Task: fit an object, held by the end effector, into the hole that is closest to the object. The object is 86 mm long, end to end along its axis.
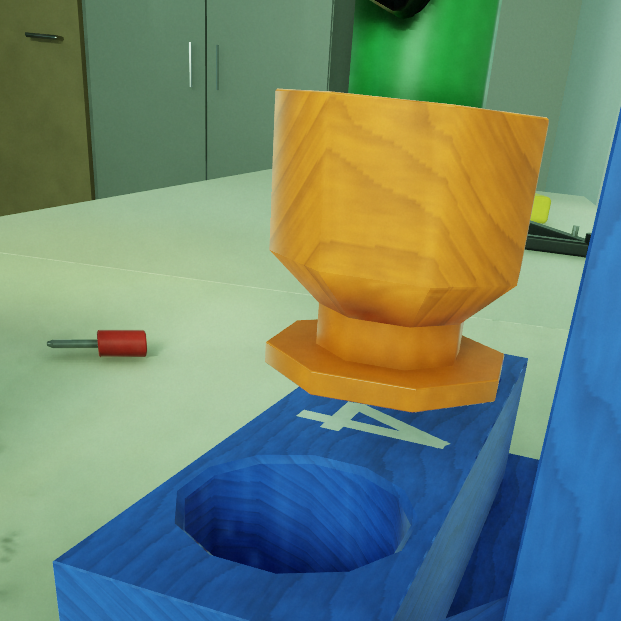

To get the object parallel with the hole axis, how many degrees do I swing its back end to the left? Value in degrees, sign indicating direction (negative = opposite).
0
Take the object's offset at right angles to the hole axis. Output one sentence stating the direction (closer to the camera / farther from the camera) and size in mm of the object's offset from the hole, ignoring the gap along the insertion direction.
The object is 0.9 mm closer to the camera.
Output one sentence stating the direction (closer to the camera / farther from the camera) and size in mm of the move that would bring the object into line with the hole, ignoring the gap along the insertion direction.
Move it 0.9 mm farther from the camera.
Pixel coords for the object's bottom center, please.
(386, 368)
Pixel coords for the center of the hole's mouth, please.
(297, 505)
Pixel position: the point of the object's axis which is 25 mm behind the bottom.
(403, 222)
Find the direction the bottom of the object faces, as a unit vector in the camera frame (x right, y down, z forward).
[-0.10, 0.89, 0.45]
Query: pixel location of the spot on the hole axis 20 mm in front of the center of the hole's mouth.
(303, 411)
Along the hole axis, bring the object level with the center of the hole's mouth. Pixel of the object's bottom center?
(369, 514)
